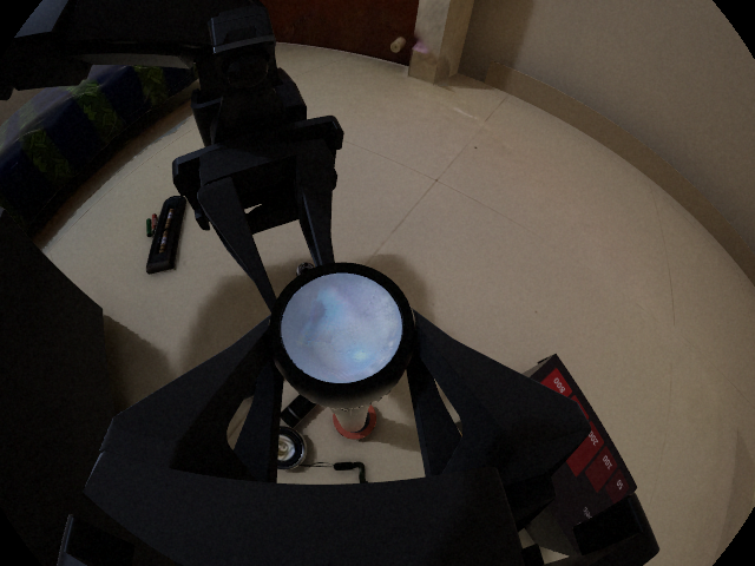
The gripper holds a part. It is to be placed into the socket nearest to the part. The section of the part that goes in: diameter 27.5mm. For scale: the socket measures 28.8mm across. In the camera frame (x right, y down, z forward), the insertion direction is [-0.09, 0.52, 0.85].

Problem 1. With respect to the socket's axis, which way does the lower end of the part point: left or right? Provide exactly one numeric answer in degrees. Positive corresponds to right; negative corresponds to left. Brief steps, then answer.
Lower end at [352, 419]
50 mm back along its center line: [351, 413]
If it were straight, that would be at [352, 414]
The difference has a component of 1.2 px left
At about 1.11 px/mm, that's 1.2 / 1.11 = 1.1 mm
Its top leans asin(1.1 / 50) = 1° that way, so its lower end points right
Answer: 1
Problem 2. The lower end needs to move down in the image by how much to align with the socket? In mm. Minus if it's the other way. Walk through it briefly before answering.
Lower end at [352, 419], socket at [354, 417]
Gap along the axis ≈ 2.9 mm
Pushed straight in, it lands at [352, 419]
Its miss has a component of 2.0 px down in the image
Scale that way ≈ 0.9 px/mm
Offset = 2.0 / 0.9 = 2.2 mm
Answer: -2.2
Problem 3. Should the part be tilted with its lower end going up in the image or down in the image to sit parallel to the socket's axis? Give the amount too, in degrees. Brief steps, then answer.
Lower end at [352, 419]
50 mm back along its center line: [351, 413]
If it were straight, that would be at [352, 414]
The difference has a component of 1.0 px up in the image
At about 1.07 px/mm, that's 1.0 / 1.07 = 0.9 mm
Its top leans asin(0.9 / 50) = 1° that way, so its lower end points down in the image
Answer: 1° up
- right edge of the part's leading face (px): [365, 419]
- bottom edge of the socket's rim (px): [354, 431]
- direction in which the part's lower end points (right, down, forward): [-0.06, 0.54, 0.84]
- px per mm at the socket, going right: 0.9
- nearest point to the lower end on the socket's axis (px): [354, 417]
